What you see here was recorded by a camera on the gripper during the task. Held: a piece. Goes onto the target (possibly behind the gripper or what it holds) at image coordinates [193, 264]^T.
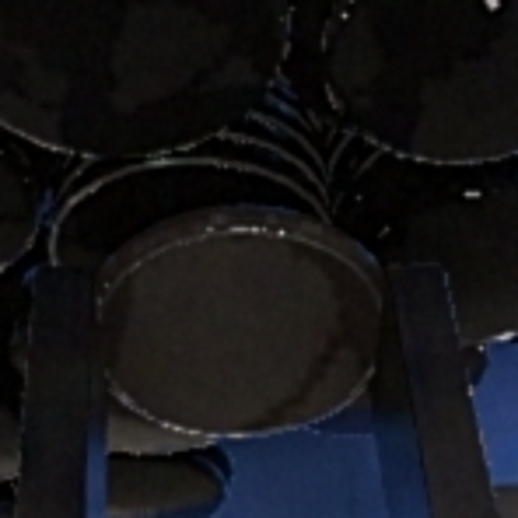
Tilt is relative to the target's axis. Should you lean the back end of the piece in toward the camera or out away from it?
away
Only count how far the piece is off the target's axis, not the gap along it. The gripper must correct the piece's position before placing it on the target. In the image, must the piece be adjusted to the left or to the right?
To the left
